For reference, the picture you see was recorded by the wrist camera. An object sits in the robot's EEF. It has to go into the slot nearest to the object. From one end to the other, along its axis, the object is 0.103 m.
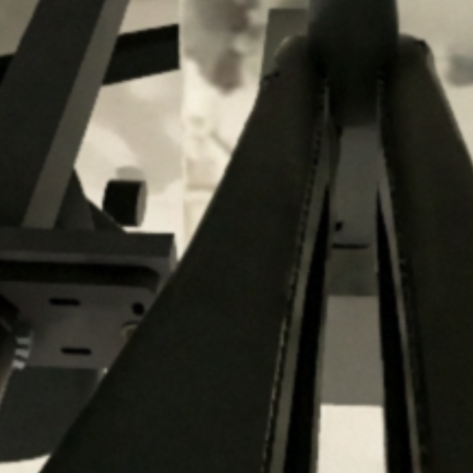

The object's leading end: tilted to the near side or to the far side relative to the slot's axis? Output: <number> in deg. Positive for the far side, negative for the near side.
17

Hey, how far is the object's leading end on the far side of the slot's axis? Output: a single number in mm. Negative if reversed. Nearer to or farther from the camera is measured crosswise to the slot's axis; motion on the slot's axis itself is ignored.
-1.8

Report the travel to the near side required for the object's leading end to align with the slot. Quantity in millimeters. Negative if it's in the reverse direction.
-1.8

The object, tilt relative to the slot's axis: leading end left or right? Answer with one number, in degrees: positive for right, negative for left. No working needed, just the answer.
1

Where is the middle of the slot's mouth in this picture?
(339, 238)

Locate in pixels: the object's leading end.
(355, 237)

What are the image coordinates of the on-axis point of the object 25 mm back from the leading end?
(353, 171)

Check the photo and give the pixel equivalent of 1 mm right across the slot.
6.6

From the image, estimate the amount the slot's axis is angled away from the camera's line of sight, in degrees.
34

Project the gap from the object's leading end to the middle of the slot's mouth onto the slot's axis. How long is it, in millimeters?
2.8 mm

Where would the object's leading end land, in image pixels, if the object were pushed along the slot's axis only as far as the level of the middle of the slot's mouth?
(355, 249)
